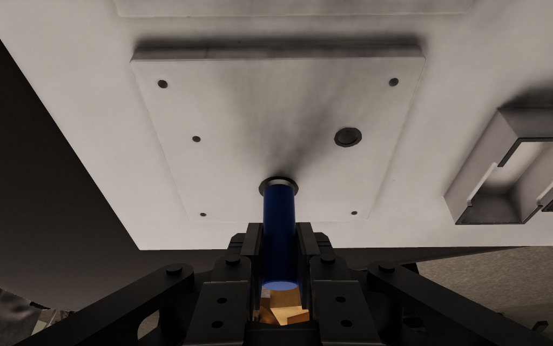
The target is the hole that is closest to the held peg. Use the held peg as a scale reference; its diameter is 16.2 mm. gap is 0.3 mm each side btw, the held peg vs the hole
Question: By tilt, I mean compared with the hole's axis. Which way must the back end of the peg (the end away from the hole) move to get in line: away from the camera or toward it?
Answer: Toward it

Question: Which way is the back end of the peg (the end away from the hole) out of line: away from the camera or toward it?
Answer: Away from the camera

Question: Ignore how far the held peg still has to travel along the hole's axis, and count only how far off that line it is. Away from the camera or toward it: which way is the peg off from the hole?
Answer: toward
